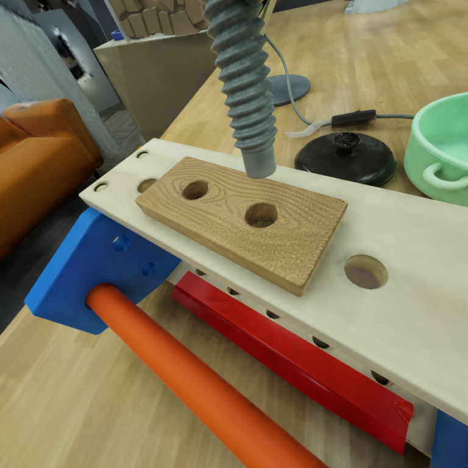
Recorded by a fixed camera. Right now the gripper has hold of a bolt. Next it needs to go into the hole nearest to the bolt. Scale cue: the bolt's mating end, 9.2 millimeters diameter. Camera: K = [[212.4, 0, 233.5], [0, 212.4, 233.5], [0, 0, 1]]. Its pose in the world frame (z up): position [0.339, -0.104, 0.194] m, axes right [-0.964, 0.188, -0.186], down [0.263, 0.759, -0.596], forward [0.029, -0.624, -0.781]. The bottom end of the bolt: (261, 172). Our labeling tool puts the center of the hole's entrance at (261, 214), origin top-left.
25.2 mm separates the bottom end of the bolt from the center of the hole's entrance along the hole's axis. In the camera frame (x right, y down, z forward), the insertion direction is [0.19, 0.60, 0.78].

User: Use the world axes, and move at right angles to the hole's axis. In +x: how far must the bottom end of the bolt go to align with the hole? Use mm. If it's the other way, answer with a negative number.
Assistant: 0.2
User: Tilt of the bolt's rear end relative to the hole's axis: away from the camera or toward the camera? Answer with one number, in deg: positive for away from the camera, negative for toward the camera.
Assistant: 12.9
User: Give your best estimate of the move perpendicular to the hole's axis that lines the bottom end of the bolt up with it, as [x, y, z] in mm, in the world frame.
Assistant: [0.2, -7.4, 0.0]
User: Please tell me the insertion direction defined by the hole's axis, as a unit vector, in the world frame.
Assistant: [0.00, 0.00, -1.00]
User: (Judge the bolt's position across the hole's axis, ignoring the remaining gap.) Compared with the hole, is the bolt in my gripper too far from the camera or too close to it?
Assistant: It's too close to the camera.
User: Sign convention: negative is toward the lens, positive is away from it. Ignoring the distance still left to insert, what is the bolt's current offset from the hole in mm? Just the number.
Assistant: -7.3
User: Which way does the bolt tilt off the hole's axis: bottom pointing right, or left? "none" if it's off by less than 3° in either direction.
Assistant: right
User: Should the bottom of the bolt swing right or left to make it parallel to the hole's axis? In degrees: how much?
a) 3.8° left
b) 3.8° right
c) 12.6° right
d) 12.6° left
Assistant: a
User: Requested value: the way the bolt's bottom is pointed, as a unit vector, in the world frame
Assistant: [-0.02, 0.23, -0.97]
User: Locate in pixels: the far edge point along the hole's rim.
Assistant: (260, 202)
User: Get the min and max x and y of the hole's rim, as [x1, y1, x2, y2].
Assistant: [244, 202, 278, 227]
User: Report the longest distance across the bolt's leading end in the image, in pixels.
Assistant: 30 px
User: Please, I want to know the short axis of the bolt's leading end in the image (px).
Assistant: 13 px
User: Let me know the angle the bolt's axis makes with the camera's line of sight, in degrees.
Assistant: 65.8°
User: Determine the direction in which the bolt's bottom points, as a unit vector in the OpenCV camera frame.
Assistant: [0.25, 0.75, 0.61]
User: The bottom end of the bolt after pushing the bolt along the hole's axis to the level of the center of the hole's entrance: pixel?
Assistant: (267, 227)
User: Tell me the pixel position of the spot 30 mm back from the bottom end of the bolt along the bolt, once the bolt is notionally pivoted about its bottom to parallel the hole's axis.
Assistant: (246, 29)
